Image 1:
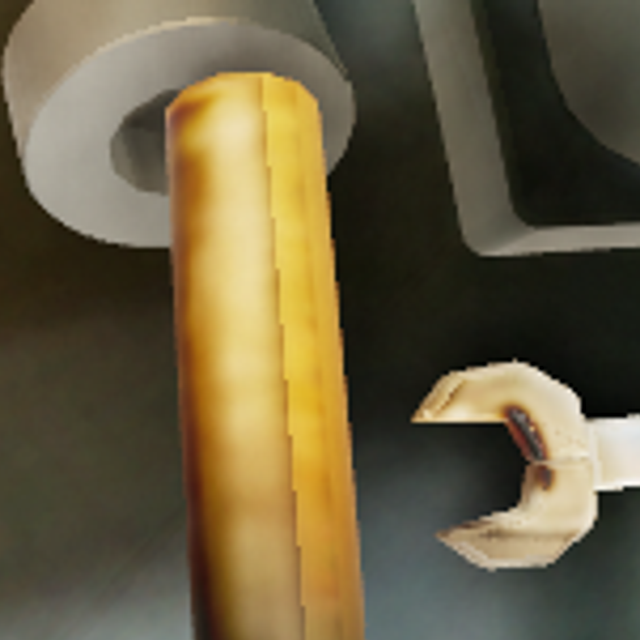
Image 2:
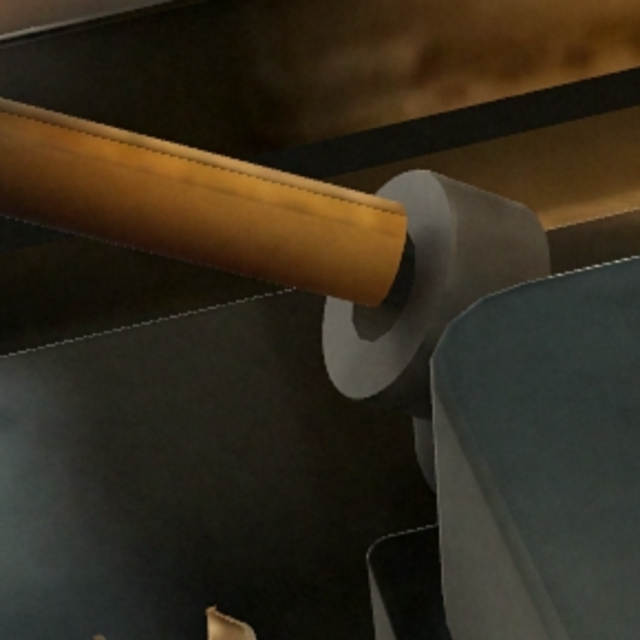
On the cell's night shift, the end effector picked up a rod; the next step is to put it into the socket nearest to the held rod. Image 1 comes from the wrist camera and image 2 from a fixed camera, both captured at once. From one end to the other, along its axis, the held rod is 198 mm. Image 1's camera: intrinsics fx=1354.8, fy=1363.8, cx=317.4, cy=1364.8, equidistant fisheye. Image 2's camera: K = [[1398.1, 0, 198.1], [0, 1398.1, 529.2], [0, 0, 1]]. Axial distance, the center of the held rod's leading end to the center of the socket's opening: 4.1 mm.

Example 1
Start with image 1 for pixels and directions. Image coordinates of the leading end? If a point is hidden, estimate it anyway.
(241, 117)

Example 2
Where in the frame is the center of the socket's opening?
(191, 141)

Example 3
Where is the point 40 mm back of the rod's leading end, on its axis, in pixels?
(269, 505)

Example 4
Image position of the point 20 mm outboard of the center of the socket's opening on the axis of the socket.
(238, 287)

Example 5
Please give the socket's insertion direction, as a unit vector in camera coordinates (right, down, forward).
[-0.23, -0.97, -0.07]

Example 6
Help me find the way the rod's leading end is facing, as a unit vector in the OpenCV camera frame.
[-0.07, -0.97, -0.22]

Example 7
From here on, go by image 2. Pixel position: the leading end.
(386, 255)

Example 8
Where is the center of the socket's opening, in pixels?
(382, 285)

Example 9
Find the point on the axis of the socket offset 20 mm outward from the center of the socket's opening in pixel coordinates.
(242, 241)

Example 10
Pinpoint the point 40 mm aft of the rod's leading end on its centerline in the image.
(61, 173)

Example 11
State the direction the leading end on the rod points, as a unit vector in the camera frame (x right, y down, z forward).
[0.96, 0.20, 0.19]

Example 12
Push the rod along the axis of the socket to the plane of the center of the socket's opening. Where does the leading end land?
(414, 264)

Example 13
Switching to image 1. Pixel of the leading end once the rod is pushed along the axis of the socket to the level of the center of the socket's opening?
(231, 90)

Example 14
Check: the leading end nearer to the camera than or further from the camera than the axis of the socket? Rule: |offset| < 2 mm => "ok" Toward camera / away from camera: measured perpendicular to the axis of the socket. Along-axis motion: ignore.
nearer

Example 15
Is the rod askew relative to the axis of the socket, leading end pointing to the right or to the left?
right

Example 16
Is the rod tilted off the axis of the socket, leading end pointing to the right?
yes

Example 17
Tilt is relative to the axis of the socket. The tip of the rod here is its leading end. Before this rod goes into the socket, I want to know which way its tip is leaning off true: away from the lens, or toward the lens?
Toward the lens

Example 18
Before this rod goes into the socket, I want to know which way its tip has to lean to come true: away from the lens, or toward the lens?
Away from the lens
